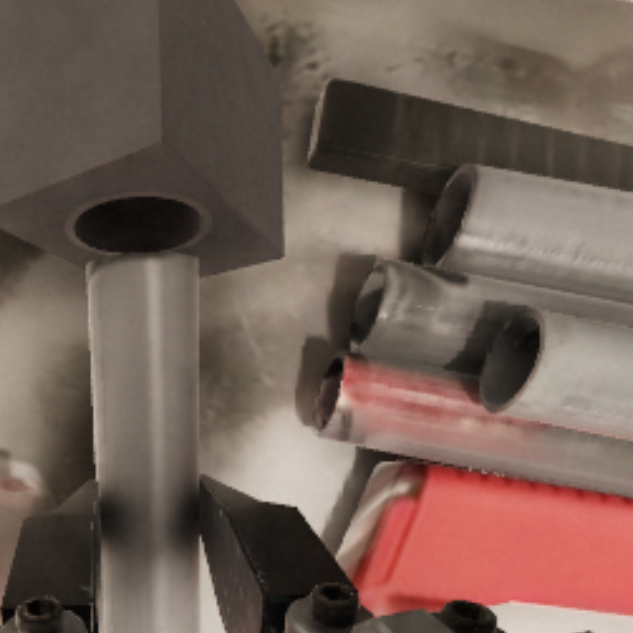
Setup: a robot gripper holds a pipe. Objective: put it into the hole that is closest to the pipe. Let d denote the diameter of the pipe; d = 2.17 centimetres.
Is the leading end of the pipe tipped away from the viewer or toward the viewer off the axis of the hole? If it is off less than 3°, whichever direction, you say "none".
Toward

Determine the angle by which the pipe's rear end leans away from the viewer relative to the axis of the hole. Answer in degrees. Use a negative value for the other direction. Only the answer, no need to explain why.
11

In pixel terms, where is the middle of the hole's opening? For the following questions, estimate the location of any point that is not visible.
(138, 228)

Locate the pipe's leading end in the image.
(142, 263)

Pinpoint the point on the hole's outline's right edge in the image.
(203, 225)

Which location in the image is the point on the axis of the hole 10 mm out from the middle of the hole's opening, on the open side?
(139, 278)

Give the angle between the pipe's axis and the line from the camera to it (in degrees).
80°

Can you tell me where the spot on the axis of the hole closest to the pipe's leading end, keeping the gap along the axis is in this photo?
(139, 267)

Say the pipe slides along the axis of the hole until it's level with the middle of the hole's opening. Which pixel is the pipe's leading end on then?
(141, 224)
